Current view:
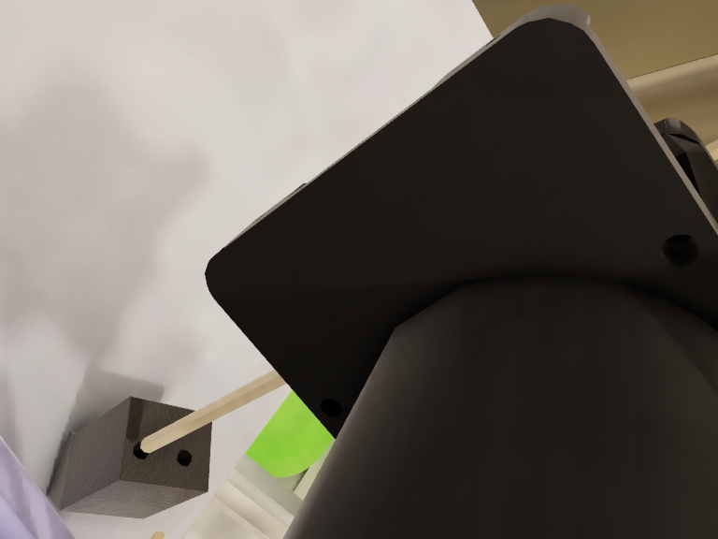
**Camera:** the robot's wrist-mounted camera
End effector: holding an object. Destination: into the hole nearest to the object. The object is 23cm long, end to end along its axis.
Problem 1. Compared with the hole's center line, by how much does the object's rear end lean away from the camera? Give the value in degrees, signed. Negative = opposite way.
+4

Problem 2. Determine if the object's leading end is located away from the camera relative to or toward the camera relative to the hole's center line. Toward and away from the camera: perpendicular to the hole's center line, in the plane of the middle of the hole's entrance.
toward

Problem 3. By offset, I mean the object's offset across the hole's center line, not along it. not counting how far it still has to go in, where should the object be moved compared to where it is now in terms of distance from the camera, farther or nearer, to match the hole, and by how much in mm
farther, 5.2 mm
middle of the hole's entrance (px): [141, 450]
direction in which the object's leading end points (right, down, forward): [-0.73, 0.44, 0.52]
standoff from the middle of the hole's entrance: 13.1 mm
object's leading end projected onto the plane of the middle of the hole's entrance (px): [130, 454]
